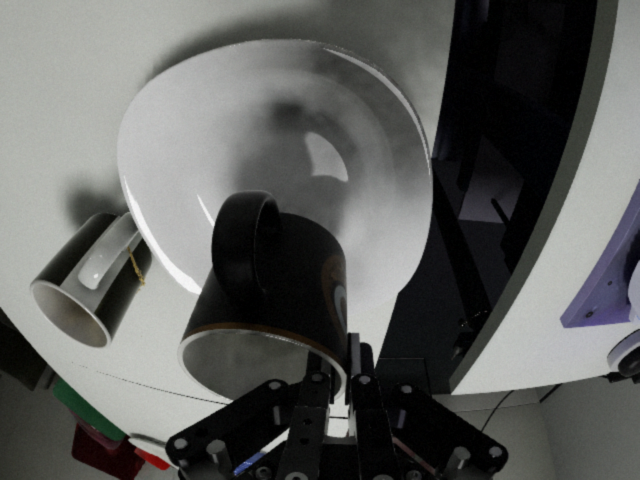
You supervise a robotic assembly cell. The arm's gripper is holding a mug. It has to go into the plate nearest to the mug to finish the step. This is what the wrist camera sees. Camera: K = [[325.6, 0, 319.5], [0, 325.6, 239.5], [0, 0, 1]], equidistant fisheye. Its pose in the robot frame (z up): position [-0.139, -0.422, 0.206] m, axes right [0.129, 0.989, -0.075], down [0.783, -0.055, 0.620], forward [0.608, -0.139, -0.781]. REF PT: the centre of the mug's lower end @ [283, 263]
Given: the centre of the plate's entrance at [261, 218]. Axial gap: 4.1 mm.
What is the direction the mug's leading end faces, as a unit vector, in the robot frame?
[0.00, -0.02, -1.00]
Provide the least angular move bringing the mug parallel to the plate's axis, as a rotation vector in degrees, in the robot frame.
[1, 0, 0]
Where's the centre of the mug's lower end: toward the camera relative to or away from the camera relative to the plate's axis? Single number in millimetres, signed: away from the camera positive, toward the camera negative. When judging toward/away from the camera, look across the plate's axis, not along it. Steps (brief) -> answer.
Leading end at [283, 263], plate at [261, 218]
Gap along the axis ≈ 4.1 mm
Pushed straight in, it lands at [284, 259]
Its miss has a component of 32.3 px away from the camera
Scale that way ≈ 1.14 px/mm
Offset = 32.3 / 1.14 = 28.3 mm
Answer: 28.3
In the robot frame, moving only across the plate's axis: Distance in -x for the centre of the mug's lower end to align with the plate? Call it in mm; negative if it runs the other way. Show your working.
Move right ≈ -22.5 mm, along [0.43, 0.90, 0.00]
Move away from the camera ≈ -28.4 mm, along [0.90, -0.43, 0.00]
x: -22.5 × 0.43 + -28.4 × 0.9 = -35.2 mm
Answer: 35.2
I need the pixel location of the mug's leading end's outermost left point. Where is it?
[223, 245]
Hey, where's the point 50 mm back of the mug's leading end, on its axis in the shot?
[271, 320]
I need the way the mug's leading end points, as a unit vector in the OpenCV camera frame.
[0.06, -0.62, 0.78]
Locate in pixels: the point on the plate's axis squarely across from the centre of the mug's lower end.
[259, 222]
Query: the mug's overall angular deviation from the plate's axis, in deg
1 deg
